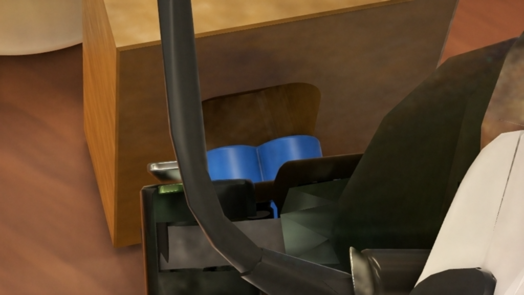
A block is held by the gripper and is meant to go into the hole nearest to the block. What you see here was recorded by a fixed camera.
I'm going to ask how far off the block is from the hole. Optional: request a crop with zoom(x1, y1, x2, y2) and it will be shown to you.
zoom(110, 5, 400, 295)
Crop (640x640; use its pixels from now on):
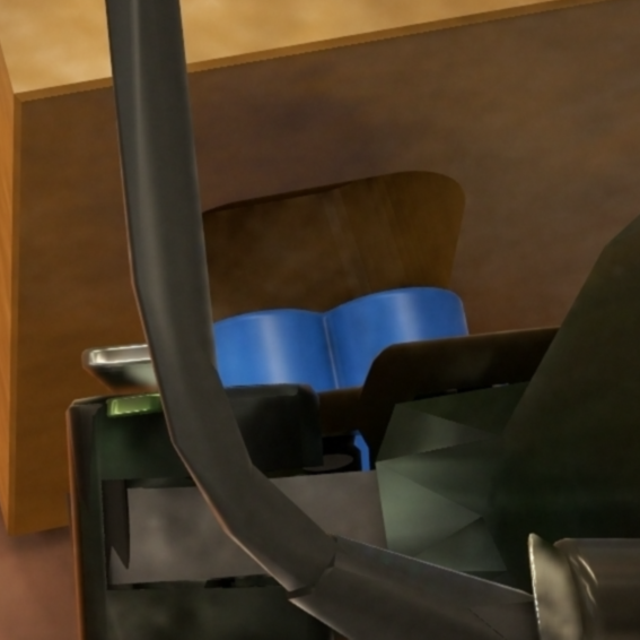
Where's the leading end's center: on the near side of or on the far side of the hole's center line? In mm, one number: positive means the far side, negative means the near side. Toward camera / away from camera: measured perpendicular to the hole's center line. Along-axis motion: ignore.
1.7
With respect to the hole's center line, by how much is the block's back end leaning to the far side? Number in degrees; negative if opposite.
11.4
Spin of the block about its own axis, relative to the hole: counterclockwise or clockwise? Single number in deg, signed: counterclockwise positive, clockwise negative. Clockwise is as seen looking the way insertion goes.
4.4
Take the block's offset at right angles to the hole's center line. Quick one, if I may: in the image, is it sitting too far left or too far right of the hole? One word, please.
left
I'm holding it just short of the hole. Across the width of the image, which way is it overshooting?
To the left.
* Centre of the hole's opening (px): (304, 274)
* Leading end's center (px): (318, 343)
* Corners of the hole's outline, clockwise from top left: (156, 215), (474, 158), (440, 327), (143, 384)
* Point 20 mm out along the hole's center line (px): (345, 408)
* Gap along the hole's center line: 9.2 mm
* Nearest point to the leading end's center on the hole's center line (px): (323, 335)
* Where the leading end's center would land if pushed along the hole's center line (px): (299, 282)
